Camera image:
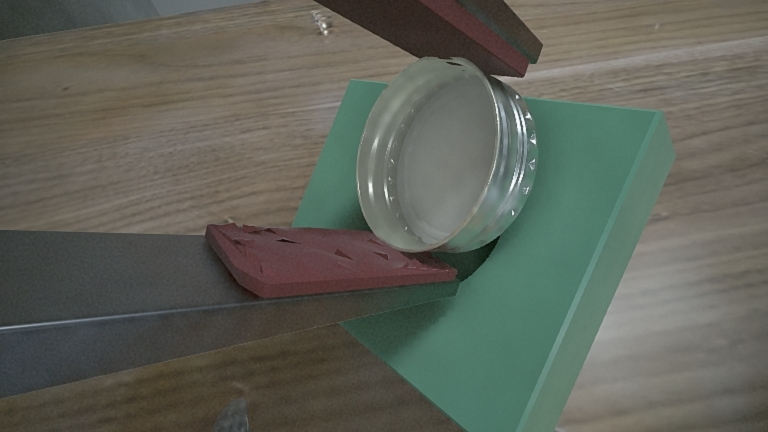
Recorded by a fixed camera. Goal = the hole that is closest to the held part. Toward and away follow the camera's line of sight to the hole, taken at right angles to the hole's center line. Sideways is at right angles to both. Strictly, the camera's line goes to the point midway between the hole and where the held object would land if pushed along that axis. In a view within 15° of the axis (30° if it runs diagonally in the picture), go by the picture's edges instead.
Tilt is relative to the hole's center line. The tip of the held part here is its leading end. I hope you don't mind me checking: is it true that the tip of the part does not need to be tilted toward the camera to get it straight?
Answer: Yes

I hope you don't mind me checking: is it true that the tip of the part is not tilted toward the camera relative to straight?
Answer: No

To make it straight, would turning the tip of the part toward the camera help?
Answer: No

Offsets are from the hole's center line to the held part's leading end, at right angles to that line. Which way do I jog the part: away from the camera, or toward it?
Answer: away

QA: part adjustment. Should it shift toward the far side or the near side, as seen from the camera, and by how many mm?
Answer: Far side, 6.0 mm

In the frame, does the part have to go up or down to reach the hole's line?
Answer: It has to go down in the frame.

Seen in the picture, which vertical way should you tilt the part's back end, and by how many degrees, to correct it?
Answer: Up, 11°

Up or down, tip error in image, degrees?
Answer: Up 11°

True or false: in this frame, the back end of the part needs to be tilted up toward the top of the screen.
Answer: True
